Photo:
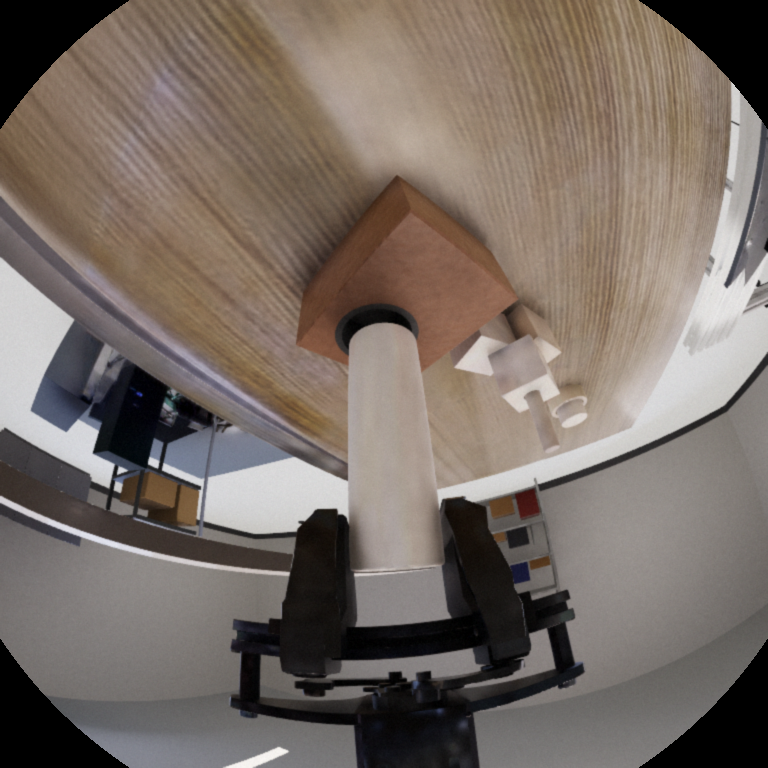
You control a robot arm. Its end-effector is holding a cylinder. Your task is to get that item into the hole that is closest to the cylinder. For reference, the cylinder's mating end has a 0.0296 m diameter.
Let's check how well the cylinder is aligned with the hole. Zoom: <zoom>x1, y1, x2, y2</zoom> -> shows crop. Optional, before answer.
<zoom>190, 200, 610, 620</zoom>
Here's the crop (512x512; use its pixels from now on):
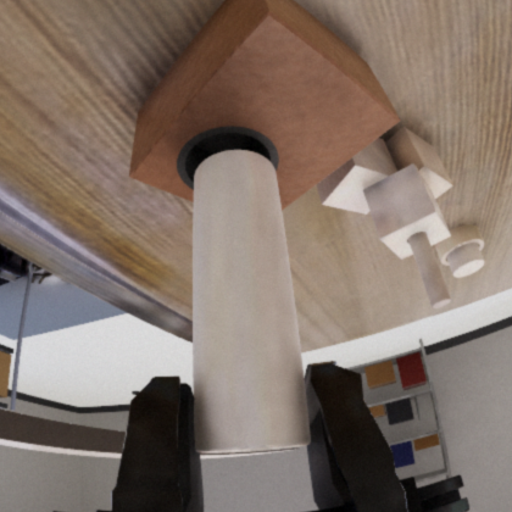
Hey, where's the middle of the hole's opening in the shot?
[228, 165]
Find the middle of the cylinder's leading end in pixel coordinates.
[235, 178]
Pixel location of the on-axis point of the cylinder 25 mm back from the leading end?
[239, 237]
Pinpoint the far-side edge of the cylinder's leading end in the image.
[237, 203]
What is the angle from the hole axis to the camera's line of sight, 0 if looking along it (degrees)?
46
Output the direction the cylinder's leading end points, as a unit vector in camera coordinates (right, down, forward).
[-0.06, -0.82, 0.57]
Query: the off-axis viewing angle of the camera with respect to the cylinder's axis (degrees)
48
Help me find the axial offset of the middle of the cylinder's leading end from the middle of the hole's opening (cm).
0.77
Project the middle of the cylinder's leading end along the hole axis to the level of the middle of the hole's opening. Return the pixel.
[233, 163]
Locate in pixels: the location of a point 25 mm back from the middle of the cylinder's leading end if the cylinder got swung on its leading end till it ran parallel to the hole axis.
[241, 236]
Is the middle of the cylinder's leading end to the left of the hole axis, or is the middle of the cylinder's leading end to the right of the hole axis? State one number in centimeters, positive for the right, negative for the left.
0.21
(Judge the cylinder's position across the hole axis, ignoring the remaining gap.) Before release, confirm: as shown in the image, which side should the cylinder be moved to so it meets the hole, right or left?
Left
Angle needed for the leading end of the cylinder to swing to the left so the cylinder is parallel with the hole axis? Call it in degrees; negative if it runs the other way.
2
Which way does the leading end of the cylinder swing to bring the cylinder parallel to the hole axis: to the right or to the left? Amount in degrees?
2° left
